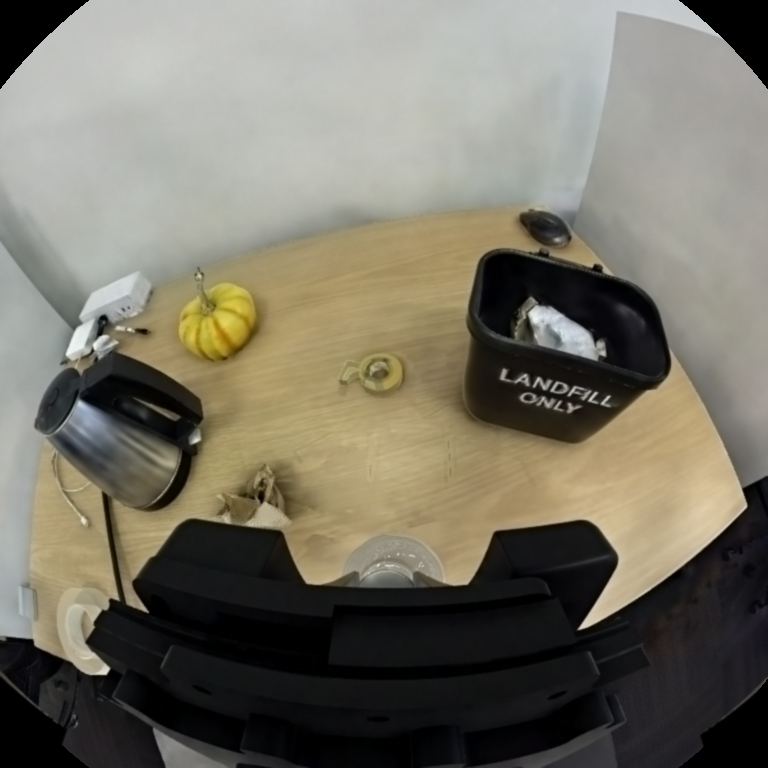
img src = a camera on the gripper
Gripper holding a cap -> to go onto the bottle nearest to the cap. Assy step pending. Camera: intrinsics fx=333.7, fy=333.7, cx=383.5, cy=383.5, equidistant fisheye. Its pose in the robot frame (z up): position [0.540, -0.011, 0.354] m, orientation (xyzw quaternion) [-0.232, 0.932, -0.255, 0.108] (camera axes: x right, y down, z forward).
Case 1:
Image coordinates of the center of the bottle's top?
[386, 587]

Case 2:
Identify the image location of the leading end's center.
[385, 598]

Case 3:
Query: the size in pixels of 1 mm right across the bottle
2.2

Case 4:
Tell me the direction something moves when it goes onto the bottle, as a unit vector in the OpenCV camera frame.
[0.08, 0.53, 0.85]

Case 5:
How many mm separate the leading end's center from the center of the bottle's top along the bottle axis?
Hard to tell from nearly end-on: about 0 to 14 mm. A look from the side would settle it.

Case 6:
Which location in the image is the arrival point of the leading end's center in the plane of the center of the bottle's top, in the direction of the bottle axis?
[386, 598]

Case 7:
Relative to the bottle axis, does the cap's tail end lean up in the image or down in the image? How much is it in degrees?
Can't tell exactly from this view: somewhere between 36° up and 6° down. A closer look or another angle would help.

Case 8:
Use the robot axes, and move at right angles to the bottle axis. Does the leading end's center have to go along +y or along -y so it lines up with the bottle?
-y

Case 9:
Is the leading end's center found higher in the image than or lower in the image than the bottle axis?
lower

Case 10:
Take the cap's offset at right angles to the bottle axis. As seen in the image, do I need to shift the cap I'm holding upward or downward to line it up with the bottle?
upward

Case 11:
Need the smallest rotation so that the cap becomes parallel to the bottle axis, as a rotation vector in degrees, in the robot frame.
[-2, 4, 0]

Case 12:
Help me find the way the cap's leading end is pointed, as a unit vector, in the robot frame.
[0.07, 0.04, -1.00]

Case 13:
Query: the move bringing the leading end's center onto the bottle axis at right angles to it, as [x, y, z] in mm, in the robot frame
[2.5, -4.6, 0.0]
